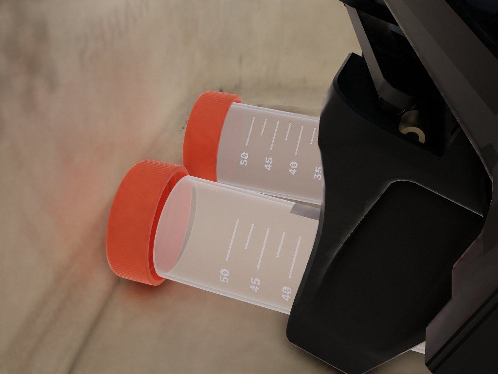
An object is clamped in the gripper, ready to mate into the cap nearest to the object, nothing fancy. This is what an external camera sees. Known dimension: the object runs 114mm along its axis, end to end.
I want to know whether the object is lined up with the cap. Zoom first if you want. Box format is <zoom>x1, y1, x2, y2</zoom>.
<zoom>90, 114, 350, 374</zoom>
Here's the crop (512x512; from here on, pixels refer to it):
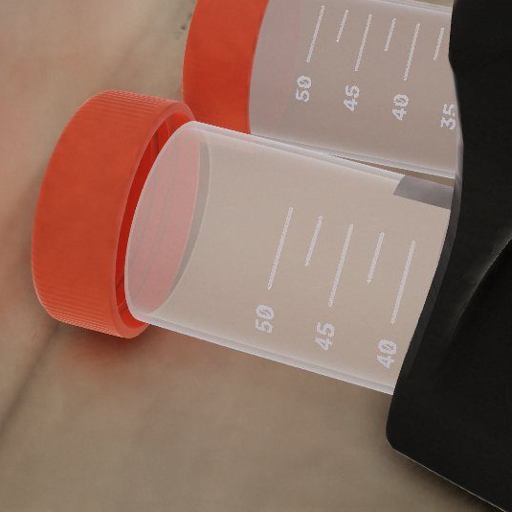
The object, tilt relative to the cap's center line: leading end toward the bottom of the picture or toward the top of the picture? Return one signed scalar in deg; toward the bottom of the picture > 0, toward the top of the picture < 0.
-2.9
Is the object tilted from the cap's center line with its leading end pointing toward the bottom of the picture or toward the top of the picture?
up
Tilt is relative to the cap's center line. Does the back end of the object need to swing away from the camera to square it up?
Yes
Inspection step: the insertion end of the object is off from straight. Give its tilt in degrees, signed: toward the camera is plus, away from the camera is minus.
-2.6°
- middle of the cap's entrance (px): (159, 219)
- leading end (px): (171, 220)
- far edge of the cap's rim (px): (189, 226)
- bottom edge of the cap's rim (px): (134, 329)
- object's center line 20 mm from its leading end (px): (301, 256)
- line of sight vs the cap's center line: 72.6°
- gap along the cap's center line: 1.8 mm
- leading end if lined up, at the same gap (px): (171, 222)
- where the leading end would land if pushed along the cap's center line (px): (160, 218)
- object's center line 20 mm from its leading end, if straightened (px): (304, 249)
